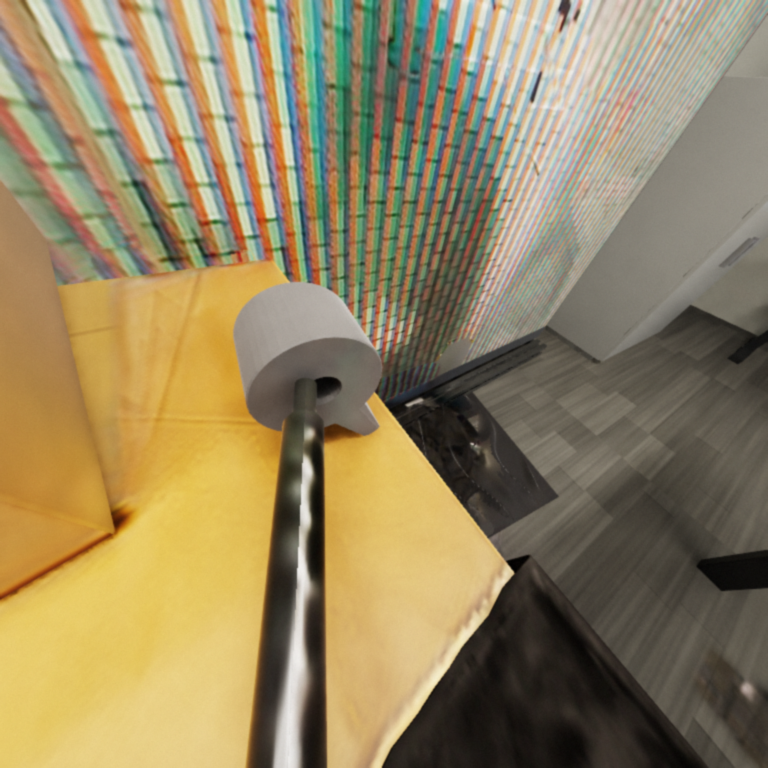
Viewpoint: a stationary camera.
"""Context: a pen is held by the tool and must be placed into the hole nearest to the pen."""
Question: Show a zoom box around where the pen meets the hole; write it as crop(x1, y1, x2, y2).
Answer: crop(210, 330, 420, 540)
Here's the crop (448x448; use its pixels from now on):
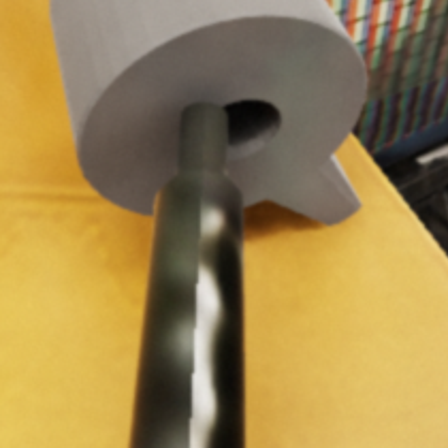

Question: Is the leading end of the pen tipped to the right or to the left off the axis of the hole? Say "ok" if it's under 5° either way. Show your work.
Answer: Leading end at (204, 116)
30 mm back along its center line: (192, 348)
If it were straight, that would be at (284, 323)
The difference has a component of 95.1 px to the left
At about 10.57 px/mm, that's 95.1 / 10.57 = 9.0 mm
Its back end leans asin(9.0 / 30) = 17° that way, so its leading end points to the right
Final answer: Right

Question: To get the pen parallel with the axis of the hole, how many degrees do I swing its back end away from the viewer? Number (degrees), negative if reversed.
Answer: +2

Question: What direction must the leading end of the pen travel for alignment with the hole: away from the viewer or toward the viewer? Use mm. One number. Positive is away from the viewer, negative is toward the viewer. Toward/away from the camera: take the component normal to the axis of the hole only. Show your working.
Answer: Leading end at (204, 116), hole at (239, 131)
Gap along the axis ≈ 1.6 mm
Pushed straight in, it lands at (201, 108)
Its miss has a component of 35.0 px toward the viewer
Scale that way ≈ 4.58 px/mm
Offset = 35.0 / 4.58 = 7.6 mm
Final answer: +7.6
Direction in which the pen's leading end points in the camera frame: [-0.15, -0.76, 0.63]
